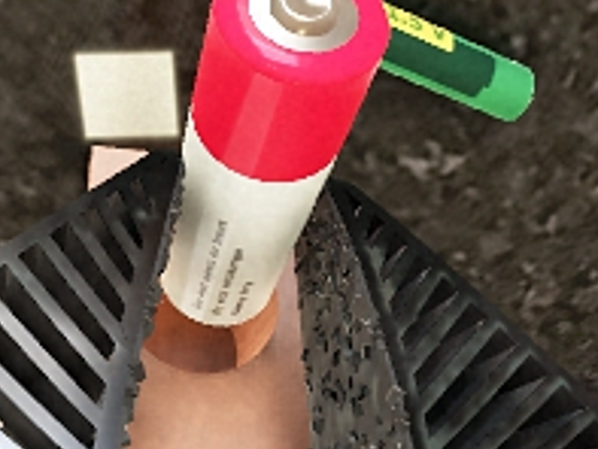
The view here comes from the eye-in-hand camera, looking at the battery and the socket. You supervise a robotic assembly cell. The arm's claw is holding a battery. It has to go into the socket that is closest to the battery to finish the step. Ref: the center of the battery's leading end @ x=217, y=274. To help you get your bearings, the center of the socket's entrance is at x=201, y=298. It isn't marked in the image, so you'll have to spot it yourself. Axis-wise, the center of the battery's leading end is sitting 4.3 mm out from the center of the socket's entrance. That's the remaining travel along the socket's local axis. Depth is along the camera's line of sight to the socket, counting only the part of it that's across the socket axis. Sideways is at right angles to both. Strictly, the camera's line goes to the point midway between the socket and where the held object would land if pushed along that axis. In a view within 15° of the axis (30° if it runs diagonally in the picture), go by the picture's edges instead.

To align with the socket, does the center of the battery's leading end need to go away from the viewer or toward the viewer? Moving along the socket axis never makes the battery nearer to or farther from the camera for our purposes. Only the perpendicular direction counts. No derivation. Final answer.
toward

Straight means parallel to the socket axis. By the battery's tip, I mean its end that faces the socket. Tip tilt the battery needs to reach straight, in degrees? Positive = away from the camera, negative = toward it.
+5°

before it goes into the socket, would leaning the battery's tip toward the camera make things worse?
yes

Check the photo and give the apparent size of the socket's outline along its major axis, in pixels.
157

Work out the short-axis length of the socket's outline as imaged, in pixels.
144

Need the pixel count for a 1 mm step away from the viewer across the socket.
7.4

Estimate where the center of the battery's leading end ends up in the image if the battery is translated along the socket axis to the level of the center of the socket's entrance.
x=212, y=284

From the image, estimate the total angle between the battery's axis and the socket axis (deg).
6
